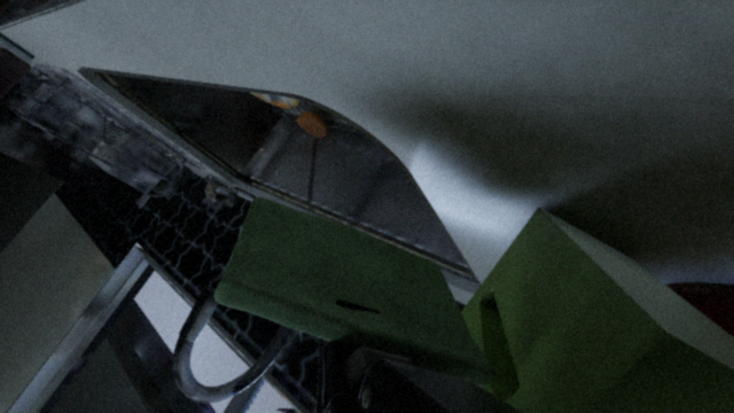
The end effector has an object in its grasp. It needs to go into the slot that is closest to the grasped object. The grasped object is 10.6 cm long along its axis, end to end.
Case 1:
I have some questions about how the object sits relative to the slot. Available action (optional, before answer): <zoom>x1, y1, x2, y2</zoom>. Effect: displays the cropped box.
<zoom>180, 3, 590, 413</zoom>
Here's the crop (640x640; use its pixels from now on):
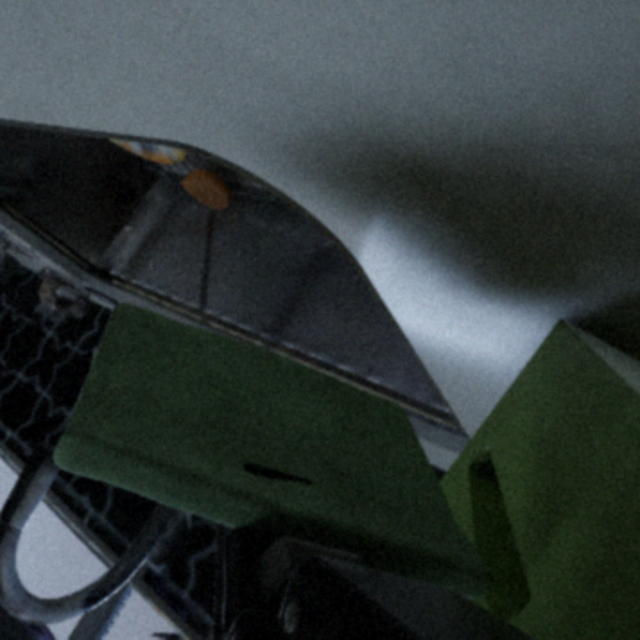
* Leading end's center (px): (433,489)
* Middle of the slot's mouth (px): (488,521)
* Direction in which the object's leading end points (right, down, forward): [0.89, 0.36, 0.26]
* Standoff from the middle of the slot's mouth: 19 mm
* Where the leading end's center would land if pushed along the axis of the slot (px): (488,521)

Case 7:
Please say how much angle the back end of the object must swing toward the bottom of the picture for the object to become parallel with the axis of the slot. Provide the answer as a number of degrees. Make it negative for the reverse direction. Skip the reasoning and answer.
-10.3

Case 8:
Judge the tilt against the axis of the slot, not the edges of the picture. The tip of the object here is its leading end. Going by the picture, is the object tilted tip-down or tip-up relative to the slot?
tip-up

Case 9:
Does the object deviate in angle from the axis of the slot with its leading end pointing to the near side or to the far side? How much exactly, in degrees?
18.2° to the far side

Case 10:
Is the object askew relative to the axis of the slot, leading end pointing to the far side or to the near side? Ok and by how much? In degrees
18.2° to the far side
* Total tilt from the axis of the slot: 20.8°
